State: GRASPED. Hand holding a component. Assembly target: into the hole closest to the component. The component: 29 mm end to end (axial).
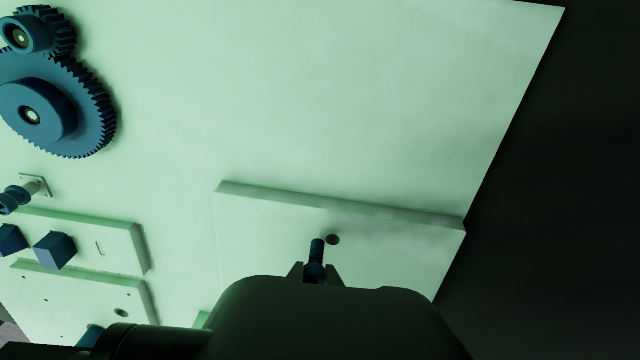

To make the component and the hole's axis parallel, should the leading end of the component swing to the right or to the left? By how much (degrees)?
0°

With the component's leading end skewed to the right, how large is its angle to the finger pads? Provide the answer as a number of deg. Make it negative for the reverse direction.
4

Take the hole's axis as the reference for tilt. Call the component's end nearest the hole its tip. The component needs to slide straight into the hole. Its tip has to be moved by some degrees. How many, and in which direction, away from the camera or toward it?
3 degrees, away from the camera.
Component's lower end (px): (317, 242)
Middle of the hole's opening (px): (332, 239)
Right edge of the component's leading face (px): (324, 243)
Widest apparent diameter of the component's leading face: 14 px
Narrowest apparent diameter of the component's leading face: 9 px
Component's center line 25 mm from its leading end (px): (312, 276)
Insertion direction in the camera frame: [0.11, -0.54, 0.83]
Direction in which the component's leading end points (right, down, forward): [0.10, -0.58, 0.81]
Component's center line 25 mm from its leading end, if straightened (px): (312, 275)
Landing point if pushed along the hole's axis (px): (318, 237)
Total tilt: 3°
